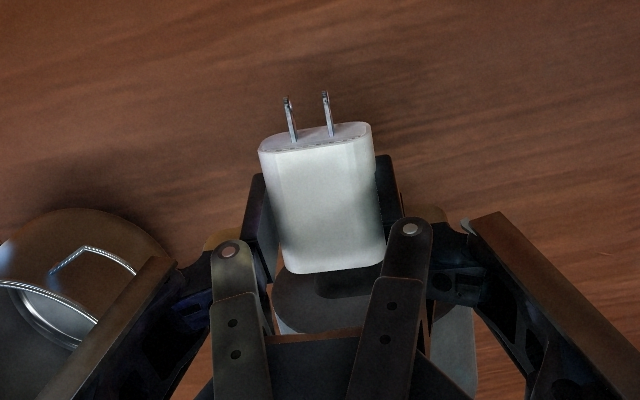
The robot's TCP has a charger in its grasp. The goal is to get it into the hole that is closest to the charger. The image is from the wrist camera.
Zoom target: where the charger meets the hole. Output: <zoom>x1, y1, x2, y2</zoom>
<zoom>100, 10, 470, 380</zoom>
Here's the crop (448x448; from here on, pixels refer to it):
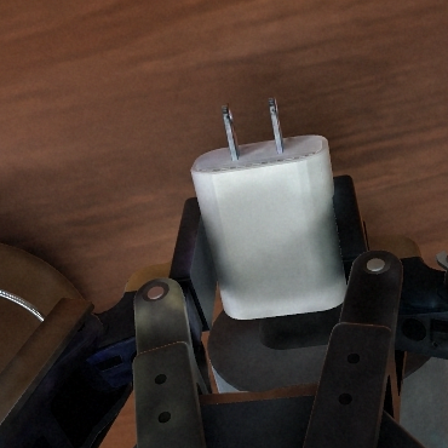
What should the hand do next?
Shift the charger 10.0 mm right. Then guide it straight in.
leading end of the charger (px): (286,295)
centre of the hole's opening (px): (323,319)
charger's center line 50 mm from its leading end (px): (257,142)
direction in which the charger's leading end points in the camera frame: [0.18, 0.90, 0.40]
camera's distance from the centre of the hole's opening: 19.7 cm
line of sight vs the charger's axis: 60 deg
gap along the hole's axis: 11.6 mm
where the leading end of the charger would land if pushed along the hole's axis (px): (292,326)
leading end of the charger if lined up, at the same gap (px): (317,288)
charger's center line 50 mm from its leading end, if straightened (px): (254,144)
